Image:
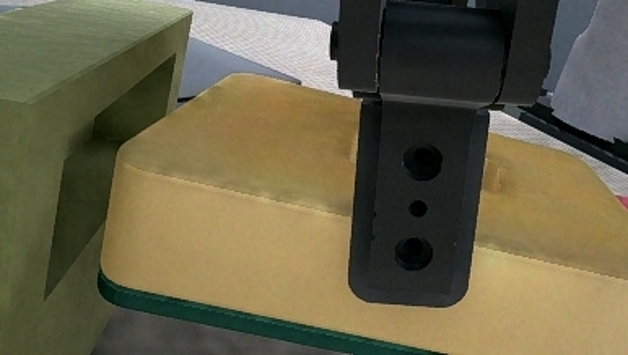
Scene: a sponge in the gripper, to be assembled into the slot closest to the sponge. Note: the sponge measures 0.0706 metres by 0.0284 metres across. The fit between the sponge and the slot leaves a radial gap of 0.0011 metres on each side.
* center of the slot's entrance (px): [127, 143]
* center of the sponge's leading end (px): [176, 153]
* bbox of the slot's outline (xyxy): [42, 51, 177, 304]
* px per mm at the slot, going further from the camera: 1.1
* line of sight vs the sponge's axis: 72°
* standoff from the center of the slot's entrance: 10.7 mm
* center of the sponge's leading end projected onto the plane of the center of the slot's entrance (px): [128, 146]
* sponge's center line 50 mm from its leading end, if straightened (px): [375, 182]
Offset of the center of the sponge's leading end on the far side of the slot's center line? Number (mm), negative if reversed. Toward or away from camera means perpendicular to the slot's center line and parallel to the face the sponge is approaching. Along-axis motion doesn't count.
0.9
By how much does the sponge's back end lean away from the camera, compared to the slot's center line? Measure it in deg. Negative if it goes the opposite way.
-10
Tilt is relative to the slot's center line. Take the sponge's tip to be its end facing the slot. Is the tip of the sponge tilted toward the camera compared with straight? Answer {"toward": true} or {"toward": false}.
{"toward": false}
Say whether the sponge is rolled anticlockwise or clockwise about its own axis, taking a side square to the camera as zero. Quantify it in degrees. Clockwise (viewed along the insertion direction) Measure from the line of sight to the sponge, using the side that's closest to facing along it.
anticlockwise, 27°
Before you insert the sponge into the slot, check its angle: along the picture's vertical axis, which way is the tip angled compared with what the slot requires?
Up
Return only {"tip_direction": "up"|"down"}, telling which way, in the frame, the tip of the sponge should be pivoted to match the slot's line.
{"tip_direction": "down"}
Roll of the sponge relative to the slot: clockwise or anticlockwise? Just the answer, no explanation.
anticlockwise
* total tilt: 11°
